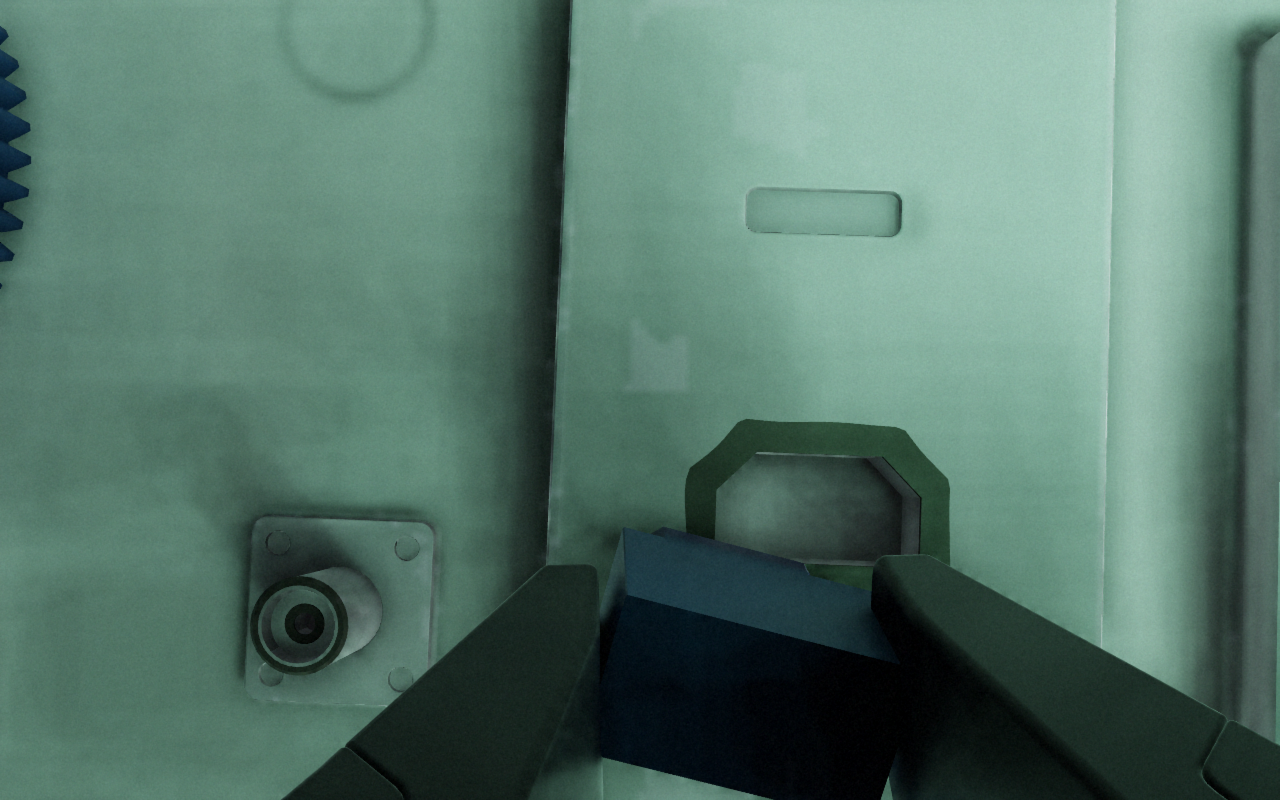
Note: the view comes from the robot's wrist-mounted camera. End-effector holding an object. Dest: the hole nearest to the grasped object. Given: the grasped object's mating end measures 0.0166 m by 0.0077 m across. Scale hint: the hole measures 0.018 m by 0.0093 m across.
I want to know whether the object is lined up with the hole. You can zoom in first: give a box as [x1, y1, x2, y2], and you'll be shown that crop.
[420, 50, 1170, 800]
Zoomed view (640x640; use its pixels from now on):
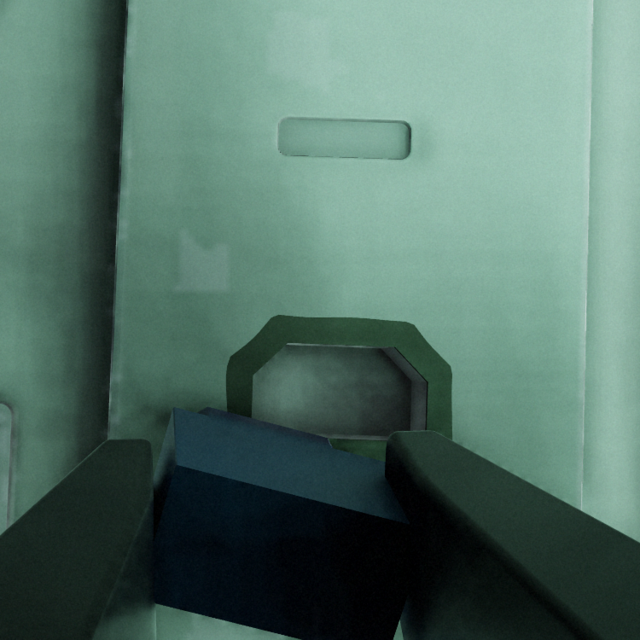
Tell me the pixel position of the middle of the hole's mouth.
(341, 391)
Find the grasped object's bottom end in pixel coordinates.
(257, 457)
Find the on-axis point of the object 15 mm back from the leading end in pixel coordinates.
(270, 511)
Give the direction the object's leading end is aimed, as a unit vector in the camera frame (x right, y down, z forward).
[-0.02, -0.20, 0.98]
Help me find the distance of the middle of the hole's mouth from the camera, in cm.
13.4 cm
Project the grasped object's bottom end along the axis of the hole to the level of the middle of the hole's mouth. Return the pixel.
(255, 454)
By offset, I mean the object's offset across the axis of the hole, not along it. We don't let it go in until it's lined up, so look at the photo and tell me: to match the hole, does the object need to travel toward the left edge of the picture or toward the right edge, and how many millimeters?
Toward the right edge, 9 mm
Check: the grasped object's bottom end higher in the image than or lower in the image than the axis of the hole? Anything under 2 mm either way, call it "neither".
Lower
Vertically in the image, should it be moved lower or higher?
Higher
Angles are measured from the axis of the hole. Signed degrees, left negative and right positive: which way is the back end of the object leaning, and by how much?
+3°
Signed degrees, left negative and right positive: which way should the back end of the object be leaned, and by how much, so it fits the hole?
-3°
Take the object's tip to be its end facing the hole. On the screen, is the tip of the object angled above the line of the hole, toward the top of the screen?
Yes
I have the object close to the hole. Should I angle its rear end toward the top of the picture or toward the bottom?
Top
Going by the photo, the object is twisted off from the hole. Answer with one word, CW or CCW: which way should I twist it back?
CCW
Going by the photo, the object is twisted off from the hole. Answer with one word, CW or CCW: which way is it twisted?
CW
